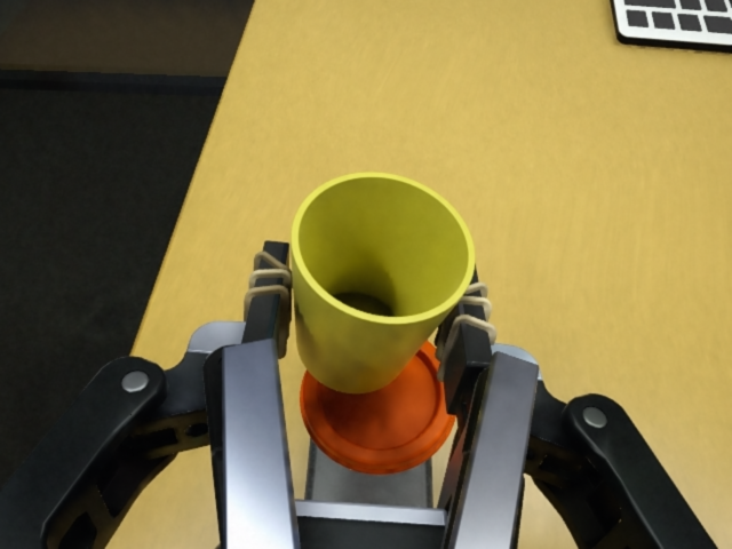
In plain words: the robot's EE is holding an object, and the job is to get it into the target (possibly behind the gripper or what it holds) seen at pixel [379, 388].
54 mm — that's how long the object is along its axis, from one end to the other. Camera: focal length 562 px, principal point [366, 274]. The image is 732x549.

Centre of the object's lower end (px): [352, 340]
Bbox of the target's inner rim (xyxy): [318, 335, 439, 447]
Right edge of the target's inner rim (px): [440, 387]
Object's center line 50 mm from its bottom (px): [382, 249]
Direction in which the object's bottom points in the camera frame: [-0.16, 0.55, 0.82]
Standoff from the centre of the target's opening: 11.1 mm
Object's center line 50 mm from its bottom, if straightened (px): [348, 241]
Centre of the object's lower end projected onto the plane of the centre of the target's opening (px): [353, 357]
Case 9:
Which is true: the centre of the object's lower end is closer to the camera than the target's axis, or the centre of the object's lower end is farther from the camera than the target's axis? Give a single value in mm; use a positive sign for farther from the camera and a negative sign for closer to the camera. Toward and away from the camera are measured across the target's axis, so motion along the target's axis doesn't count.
11.3
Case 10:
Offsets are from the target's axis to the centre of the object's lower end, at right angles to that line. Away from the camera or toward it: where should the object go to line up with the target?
Toward it
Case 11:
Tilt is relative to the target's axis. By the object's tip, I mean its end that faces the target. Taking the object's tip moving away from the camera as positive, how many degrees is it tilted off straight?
3°
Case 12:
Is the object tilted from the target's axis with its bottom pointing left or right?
Left
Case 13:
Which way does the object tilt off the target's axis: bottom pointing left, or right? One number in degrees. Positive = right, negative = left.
-10
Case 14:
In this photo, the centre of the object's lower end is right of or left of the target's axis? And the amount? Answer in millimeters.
Left, 8.3 mm
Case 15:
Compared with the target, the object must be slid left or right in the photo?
Right
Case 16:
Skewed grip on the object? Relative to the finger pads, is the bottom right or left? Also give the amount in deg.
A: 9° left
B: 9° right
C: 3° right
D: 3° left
D
